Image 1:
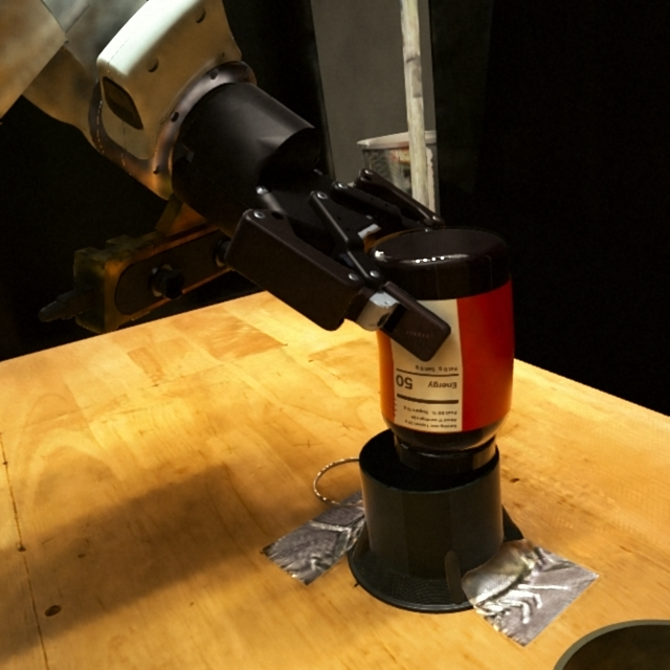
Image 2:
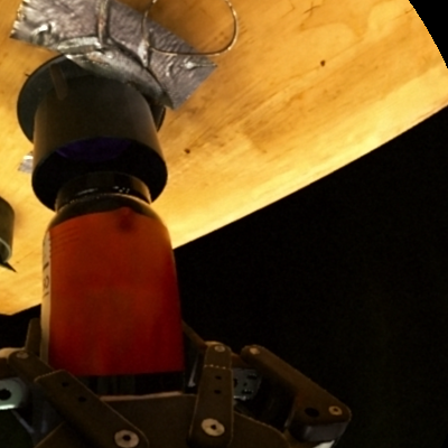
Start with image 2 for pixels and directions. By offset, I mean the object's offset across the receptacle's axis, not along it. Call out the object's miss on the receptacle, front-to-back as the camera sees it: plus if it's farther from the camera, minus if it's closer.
+9.8 mm
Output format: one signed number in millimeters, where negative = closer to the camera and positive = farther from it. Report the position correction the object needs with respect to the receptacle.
-9.8
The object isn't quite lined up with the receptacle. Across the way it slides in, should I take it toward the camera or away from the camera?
toward
